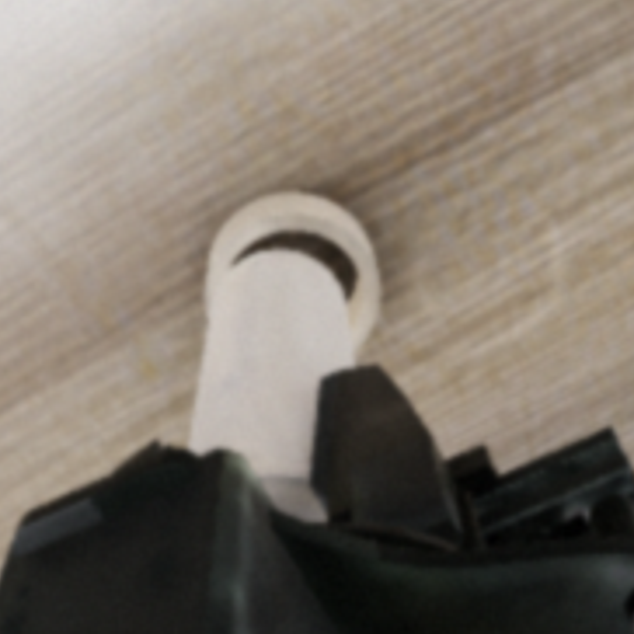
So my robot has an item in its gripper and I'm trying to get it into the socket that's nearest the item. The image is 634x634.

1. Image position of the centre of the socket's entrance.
(293, 297)
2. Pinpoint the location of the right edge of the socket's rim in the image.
(363, 294)
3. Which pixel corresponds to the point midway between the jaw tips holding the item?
(278, 463)
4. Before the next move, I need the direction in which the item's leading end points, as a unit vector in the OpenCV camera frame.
[0.07, -0.43, 0.90]
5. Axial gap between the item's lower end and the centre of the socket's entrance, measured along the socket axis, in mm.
14.6 mm
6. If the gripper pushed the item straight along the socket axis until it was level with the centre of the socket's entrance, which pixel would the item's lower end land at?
(278, 287)
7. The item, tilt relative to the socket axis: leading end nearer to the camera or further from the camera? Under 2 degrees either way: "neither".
neither
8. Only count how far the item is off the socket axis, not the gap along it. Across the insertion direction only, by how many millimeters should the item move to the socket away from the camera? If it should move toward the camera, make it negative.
+2.5 mm
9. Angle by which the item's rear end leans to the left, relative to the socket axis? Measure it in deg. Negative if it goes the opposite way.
0.8
